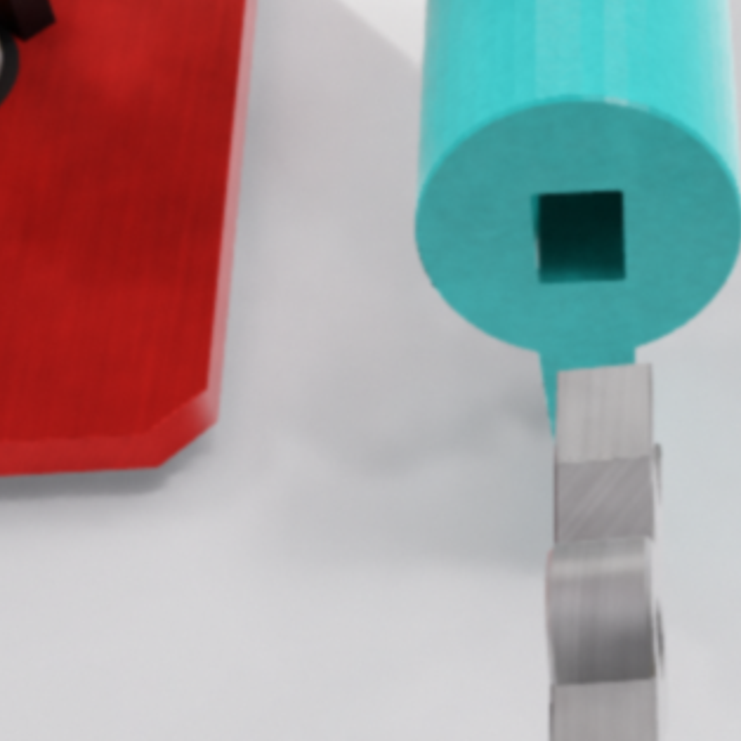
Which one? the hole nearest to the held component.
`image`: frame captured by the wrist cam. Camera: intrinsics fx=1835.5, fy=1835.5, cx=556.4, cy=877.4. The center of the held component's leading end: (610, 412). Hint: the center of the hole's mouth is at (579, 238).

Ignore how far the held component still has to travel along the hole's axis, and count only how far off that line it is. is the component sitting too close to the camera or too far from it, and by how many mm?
too close to the camera, 9.7 mm

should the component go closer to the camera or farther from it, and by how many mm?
farther from the camera, 9.7 mm

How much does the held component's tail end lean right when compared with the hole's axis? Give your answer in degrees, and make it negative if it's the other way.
-1

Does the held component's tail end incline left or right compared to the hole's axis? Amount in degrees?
left, 1°

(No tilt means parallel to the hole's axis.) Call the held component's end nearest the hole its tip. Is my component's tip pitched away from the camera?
Yes.

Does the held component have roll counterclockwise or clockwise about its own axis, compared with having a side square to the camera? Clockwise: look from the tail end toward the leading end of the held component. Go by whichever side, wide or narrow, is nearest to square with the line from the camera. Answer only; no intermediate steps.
counterclockwise
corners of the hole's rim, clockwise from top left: (530, 194), (622, 189), (626, 279), (538, 284)
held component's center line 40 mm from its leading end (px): (608, 696)
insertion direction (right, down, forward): [0.00, -0.88, 0.48]
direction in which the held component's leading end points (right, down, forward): [0.02, -0.82, 0.57]
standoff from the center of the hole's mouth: 37.4 mm
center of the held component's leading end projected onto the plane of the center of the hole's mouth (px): (605, 172)
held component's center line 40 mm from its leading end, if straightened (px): (616, 721)
